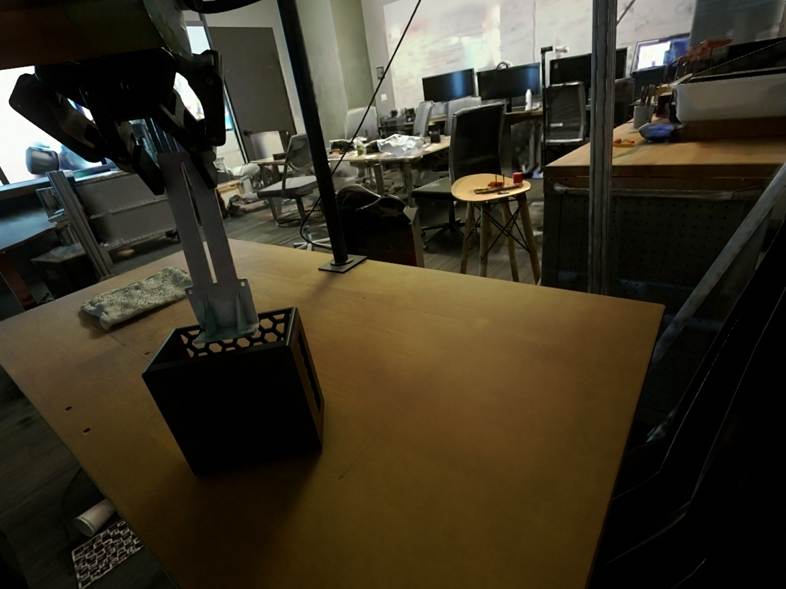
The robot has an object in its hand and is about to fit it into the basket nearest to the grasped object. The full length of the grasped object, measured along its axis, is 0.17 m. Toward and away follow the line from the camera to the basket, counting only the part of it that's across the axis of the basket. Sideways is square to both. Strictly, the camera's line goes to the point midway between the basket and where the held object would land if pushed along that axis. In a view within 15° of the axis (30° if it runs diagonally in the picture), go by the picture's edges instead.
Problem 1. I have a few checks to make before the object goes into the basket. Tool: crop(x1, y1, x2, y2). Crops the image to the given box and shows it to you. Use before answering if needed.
crop(50, 170, 400, 520)
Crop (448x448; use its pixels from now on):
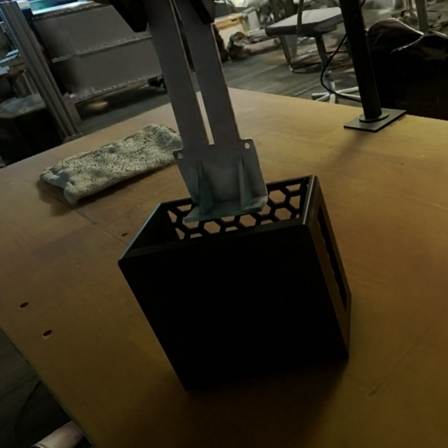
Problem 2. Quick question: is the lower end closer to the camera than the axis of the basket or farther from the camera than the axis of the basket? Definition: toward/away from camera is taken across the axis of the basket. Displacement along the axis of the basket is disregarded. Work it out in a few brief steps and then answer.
Lower end at (229, 210), basket at (226, 210)
Gap along the axis ≈ 4.4 mm
Pushed straight in, it lands at (230, 215)
Its miss has a component of 6.1 px closer to the camera
Scale that way ≈ 0.57 px/mm
Offset = 6.1 / 0.57 = 10.7 mm
=> Closer
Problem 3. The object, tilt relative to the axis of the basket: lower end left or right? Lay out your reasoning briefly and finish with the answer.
Lower end at (229, 210)
50 mm back along its center line: (212, 147)
If it were straight, that would be at (206, 151)
The difference has a component of 7.9 px right
At about 1.5 px/mm, that's 7.9 / 1.5 = 5.3 mm
Its rear end leans asin(5.3 / 50) = 6° that way, so its lower end points left
=> Left
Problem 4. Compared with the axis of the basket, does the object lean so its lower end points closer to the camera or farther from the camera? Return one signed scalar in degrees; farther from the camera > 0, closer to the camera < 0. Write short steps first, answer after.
Lower end at (229, 210)
50 mm back along its center line: (212, 147)
If it were straight, that would be at (206, 151)
The difference has a component of 3.2 px farther from the camera
At about 0.47 px/mm, that's 3.2 / 0.47 = 6.8 mm
Its rear end leans asin(6.8 / 50) = 8° that way, so its lower end points closer to the camera
=> -8
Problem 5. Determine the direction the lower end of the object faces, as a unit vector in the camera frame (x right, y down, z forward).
[0.12, 0.95, 0.29]
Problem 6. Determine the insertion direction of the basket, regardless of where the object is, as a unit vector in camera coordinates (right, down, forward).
[0.14, 0.88, 0.44]
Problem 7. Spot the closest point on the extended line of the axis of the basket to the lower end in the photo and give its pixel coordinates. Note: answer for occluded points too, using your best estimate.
(225, 205)
